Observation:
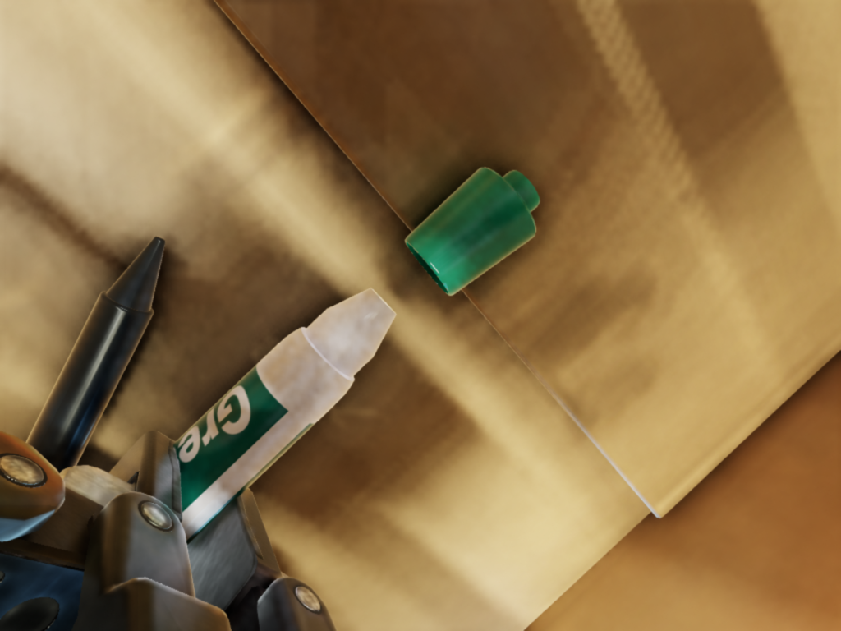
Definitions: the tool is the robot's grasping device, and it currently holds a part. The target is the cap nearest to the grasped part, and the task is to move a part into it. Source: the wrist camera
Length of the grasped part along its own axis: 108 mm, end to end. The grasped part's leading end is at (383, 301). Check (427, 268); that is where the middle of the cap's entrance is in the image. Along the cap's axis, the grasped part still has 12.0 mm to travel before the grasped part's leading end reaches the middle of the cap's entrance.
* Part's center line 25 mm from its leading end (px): (300, 380)
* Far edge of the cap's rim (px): (425, 269)
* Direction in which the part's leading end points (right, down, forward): [0.72, -0.69, 0.00]
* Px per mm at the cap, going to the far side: 0.4
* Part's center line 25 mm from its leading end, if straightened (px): (294, 374)
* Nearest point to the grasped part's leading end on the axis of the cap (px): (385, 302)
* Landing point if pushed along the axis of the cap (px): (426, 265)
